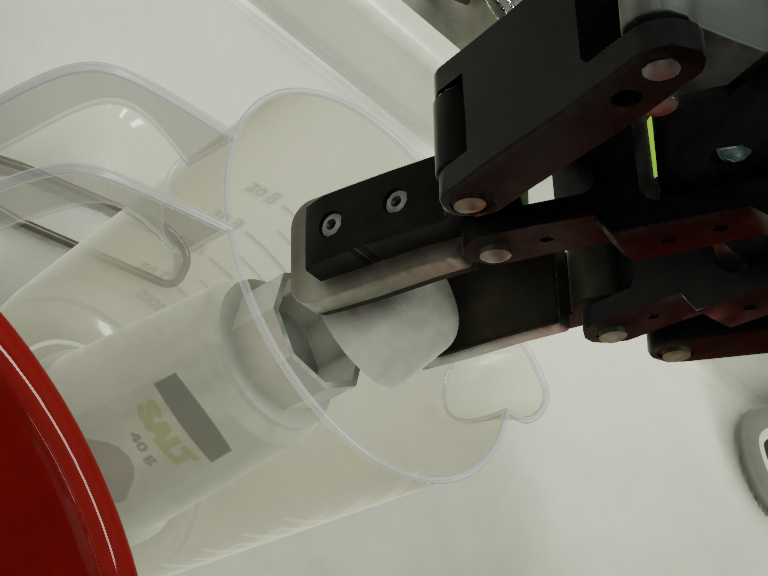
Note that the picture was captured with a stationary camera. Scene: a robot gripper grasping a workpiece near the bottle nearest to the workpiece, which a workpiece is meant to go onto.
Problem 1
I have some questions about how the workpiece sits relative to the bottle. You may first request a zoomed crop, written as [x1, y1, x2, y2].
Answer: [170, 150, 440, 420]
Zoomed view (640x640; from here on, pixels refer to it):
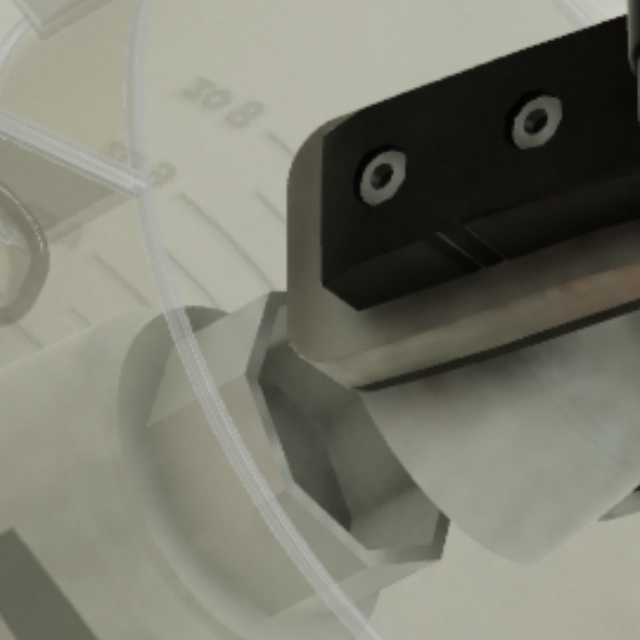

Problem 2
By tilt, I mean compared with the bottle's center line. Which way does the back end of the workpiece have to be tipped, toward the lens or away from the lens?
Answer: Toward the lens

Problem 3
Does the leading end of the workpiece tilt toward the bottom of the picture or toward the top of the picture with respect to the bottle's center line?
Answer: Down

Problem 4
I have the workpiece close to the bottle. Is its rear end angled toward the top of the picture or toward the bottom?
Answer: Top

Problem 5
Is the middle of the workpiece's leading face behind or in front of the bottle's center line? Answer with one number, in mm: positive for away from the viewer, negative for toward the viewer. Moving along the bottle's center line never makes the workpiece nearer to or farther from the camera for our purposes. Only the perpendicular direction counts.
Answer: 4.8

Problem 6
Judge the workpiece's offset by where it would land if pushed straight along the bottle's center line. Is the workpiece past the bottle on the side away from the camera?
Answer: Yes
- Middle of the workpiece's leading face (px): (445, 395)
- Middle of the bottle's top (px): (356, 426)
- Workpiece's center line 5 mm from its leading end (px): (493, 365)
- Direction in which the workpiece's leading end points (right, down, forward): [-0.79, 0.50, 0.35]
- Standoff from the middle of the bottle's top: 6.2 mm
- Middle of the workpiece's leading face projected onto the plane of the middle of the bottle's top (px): (391, 424)
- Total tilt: 12°
